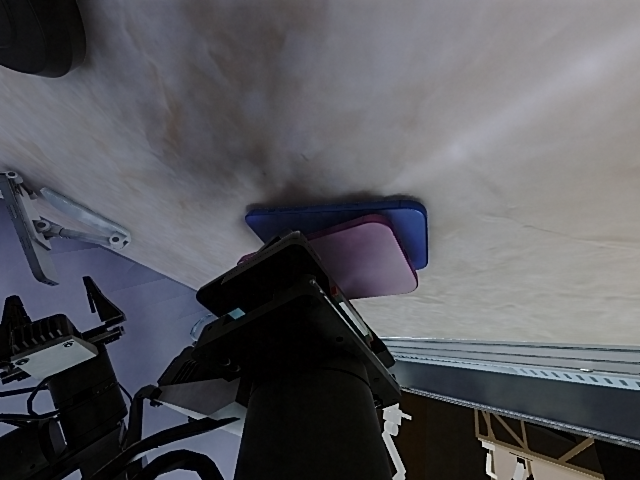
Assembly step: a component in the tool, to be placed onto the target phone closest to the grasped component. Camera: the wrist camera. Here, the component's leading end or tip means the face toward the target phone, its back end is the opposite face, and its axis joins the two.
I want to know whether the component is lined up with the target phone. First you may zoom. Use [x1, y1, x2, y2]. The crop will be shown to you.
[160, 80, 520, 440]
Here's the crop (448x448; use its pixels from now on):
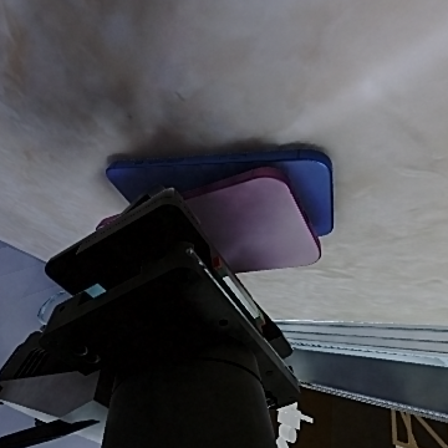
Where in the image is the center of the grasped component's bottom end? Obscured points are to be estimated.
(196, 235)
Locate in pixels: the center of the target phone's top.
(209, 202)
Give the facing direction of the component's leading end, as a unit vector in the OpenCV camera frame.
[0.27, -0.65, 0.71]
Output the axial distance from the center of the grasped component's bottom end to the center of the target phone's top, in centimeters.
1.8 cm
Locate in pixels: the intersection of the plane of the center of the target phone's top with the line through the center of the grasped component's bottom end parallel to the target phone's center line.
(204, 213)
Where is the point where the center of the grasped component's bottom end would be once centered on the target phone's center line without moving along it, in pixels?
(201, 224)
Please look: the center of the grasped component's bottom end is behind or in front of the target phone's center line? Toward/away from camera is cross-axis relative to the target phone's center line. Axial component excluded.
behind
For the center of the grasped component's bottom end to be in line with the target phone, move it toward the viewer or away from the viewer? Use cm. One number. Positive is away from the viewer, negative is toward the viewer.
-1.7
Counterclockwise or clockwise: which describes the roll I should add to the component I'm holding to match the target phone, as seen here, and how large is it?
Clockwise, 14.7°.
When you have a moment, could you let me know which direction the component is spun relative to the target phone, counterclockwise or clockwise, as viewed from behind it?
Counterclockwise
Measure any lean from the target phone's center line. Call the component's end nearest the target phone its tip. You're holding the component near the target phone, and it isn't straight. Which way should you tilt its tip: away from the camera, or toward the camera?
toward
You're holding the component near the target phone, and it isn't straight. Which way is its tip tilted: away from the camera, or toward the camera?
away
